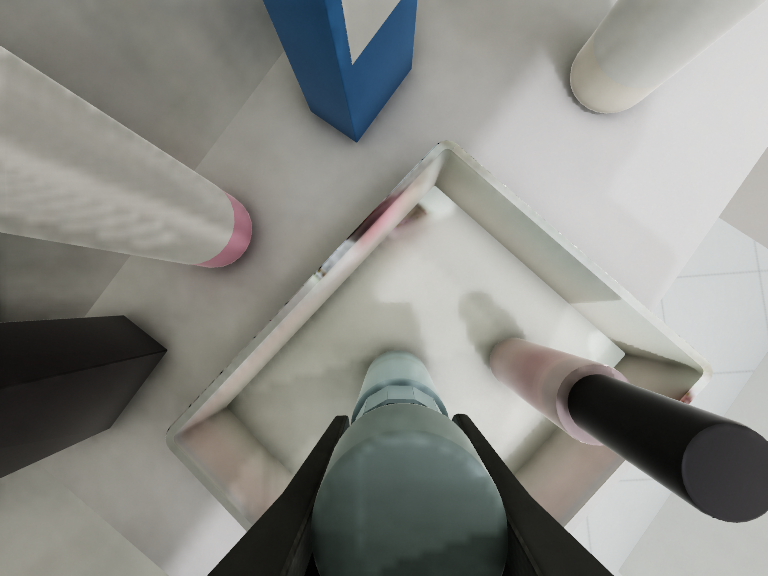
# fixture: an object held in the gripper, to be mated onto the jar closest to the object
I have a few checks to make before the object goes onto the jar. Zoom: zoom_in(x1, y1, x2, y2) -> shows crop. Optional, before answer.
zoom_in(270, 290, 530, 550)
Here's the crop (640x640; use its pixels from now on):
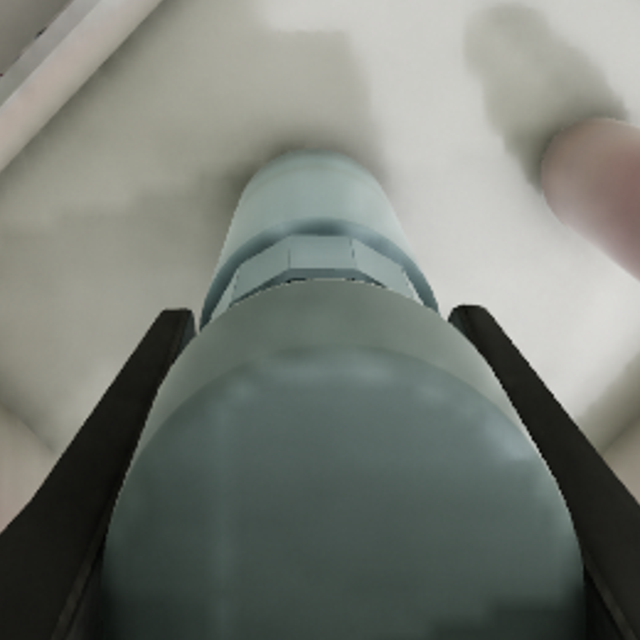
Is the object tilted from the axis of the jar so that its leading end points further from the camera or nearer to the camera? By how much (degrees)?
Further, 0.1°
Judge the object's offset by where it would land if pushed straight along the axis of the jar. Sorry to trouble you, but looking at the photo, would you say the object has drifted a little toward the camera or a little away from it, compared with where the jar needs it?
toward
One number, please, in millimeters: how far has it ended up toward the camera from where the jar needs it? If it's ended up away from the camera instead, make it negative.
+2.4 mm
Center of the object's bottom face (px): (330, 465)
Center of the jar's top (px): (324, 399)
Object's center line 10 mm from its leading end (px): (337, 545)
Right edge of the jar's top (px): (455, 393)
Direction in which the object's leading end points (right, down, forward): [0.03, 0.05, 1.00]
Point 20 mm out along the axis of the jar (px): (331, 524)
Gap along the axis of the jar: 15.3 mm
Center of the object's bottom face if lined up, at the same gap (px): (329, 487)
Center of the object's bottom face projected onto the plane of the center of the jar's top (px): (324, 381)
